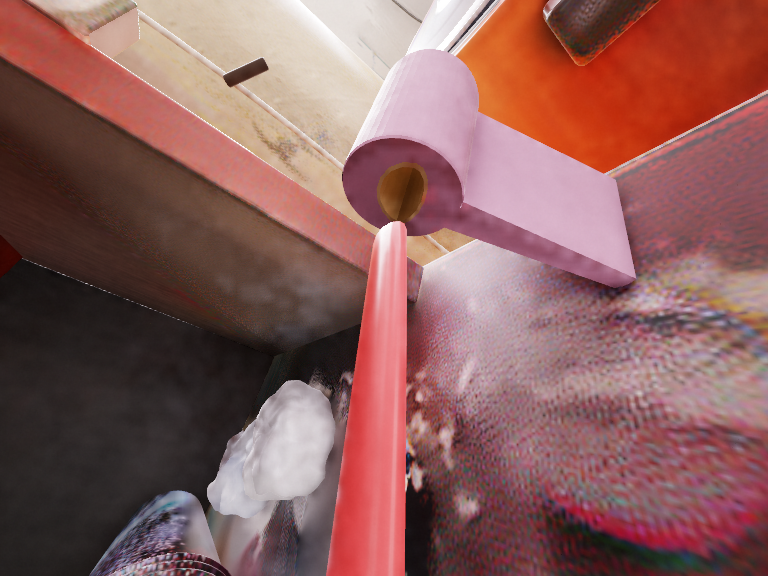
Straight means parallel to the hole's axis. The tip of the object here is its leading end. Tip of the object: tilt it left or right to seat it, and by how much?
Right by 9°

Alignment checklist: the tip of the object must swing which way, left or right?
right

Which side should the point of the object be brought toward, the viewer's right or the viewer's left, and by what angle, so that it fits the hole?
The viewer's right, 9°

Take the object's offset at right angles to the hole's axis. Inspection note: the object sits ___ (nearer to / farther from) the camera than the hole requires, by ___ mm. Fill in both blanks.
Nearer to, 5.9 mm

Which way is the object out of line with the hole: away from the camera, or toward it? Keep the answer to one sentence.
It is out of line toward the camera.

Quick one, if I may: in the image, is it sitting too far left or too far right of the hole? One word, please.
right

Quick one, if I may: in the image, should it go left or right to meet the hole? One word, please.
left

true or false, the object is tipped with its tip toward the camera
false

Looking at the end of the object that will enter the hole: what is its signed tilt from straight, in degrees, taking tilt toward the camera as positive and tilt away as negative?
-11°

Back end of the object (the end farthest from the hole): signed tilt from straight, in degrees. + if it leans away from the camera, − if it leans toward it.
-11°
